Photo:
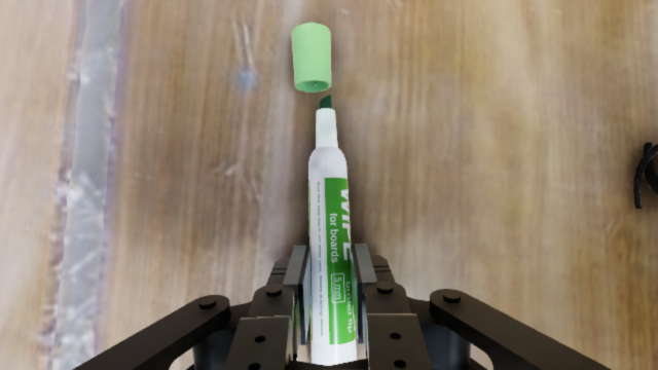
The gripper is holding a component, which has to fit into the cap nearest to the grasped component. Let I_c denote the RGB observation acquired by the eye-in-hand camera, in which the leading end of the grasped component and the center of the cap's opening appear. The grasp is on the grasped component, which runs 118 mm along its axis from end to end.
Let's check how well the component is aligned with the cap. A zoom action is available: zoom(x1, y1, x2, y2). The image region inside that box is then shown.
zoom(270, 60, 390, 180)
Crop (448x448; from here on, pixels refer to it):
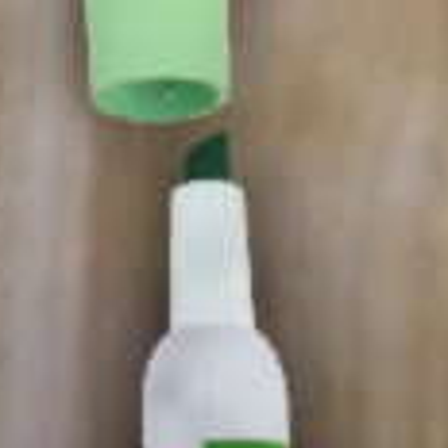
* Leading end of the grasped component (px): [213, 132]
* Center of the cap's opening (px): [161, 99]
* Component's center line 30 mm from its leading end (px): [222, 392]
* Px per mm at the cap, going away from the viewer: 3.1
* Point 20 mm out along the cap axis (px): [169, 270]
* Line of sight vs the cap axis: 70°
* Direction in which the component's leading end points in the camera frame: [-0.03, -0.99, 0.10]
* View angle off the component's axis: 71°
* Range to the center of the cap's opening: 16.7 cm
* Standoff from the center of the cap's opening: 4.4 mm
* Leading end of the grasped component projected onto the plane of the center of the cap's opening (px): [211, 95]

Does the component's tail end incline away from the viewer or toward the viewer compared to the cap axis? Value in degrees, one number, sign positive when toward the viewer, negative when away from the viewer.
0
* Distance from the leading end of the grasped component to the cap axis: 5.8 mm
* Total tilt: 1°
